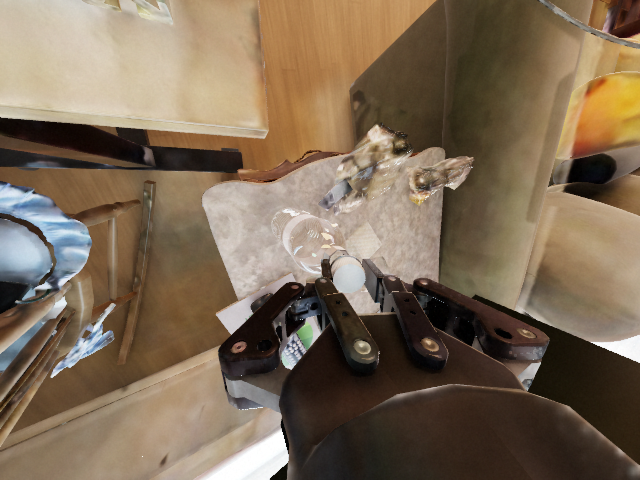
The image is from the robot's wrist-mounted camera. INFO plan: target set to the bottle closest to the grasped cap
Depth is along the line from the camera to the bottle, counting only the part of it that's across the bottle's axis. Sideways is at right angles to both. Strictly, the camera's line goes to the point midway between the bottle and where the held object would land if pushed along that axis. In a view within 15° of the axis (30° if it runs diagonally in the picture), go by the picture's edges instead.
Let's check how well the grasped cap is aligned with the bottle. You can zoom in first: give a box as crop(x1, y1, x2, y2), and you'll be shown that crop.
crop(290, 210, 390, 310)
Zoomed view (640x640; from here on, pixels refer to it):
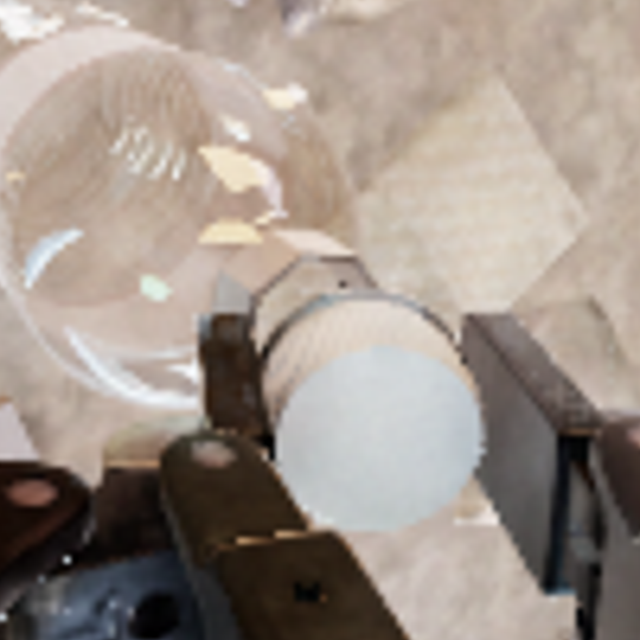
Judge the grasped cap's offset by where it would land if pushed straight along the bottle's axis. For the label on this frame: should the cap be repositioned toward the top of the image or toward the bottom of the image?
Top
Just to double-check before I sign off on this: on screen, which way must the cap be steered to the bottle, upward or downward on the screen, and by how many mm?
Upward, 3.0 mm
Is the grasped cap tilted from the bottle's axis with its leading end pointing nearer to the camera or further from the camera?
Further
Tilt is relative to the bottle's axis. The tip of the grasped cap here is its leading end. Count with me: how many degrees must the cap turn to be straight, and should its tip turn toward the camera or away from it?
15.1 degrees, toward the camera.
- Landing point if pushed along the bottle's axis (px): (328, 364)
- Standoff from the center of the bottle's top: 8.2 mm
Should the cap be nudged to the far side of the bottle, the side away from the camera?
No
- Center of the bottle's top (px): (315, 328)
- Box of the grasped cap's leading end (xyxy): [249, 286, 464, 481]
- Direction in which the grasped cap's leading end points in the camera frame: [-0.04, -0.30, 0.95]
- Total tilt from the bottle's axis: 21.0 deg
